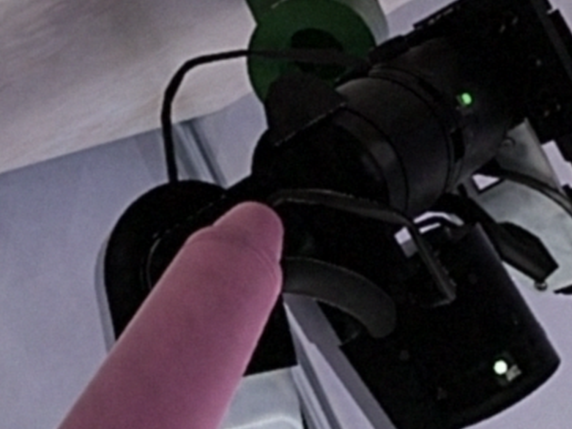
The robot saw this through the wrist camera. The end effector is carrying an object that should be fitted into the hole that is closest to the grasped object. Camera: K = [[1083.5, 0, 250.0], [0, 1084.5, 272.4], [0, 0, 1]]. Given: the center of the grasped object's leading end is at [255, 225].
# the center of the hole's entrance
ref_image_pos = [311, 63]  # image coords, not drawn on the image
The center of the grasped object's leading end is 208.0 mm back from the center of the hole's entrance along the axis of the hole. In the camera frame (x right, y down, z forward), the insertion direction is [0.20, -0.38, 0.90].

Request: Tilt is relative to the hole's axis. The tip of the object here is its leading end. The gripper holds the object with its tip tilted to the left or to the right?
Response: The tip is tilted to the right.
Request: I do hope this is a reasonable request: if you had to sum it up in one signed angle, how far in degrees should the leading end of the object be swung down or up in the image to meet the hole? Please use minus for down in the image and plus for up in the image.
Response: -8.9°
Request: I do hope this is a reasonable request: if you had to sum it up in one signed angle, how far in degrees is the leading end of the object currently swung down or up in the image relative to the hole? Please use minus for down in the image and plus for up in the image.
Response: +8.9°
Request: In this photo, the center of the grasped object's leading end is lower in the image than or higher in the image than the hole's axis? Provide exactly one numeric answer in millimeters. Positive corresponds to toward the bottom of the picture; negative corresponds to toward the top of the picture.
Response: +4
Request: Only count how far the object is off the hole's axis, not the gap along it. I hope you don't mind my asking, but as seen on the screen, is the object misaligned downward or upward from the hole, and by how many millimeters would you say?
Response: Downward, 4 mm
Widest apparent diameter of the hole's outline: 70 px
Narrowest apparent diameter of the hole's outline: 68 px
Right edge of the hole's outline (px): [346, 64]
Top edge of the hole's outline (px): [312, 28]
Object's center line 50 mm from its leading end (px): [205, 318]
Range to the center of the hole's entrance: 52.0 cm
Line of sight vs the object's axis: 33.1°
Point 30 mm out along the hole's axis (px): [301, 77]
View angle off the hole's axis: 14.7°
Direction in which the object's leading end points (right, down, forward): [0.27, -0.52, 0.82]
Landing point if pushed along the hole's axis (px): [342, 72]
